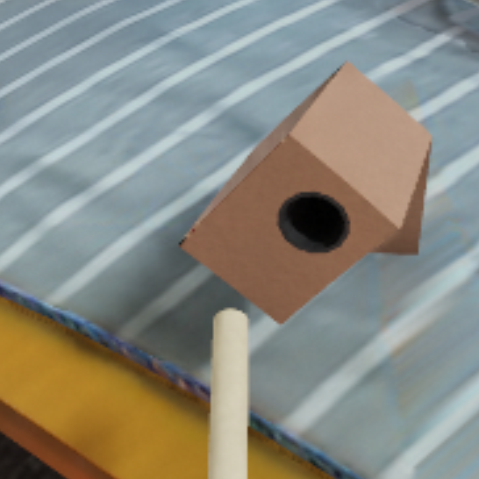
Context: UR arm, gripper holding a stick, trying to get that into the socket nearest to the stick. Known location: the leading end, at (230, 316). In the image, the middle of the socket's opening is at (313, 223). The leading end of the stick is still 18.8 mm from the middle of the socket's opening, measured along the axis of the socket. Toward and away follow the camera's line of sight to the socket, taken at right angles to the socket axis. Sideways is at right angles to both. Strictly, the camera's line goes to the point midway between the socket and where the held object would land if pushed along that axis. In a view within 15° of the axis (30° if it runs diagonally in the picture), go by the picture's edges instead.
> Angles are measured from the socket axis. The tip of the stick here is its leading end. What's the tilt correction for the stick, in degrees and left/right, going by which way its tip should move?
17.3° right
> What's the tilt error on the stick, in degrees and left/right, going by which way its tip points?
17.3° left
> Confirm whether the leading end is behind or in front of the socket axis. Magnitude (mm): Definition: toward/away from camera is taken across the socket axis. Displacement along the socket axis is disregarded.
behind, 9.2 mm
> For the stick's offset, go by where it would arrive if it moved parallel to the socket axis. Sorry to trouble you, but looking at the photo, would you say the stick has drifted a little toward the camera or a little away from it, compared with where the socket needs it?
away
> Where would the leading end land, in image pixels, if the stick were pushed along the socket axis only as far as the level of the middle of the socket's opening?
(264, 257)
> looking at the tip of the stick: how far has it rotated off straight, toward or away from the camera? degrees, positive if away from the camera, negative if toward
-5.4°
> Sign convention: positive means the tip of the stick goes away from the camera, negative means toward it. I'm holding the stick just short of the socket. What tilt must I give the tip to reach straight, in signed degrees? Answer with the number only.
5.4
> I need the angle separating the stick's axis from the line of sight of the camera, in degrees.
42.0°
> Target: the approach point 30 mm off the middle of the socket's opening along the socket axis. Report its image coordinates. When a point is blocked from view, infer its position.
(263, 319)
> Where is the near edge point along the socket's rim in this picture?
(326, 199)
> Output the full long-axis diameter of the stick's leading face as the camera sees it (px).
34 px
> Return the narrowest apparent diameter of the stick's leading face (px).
24 px
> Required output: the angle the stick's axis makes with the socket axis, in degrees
18.1°
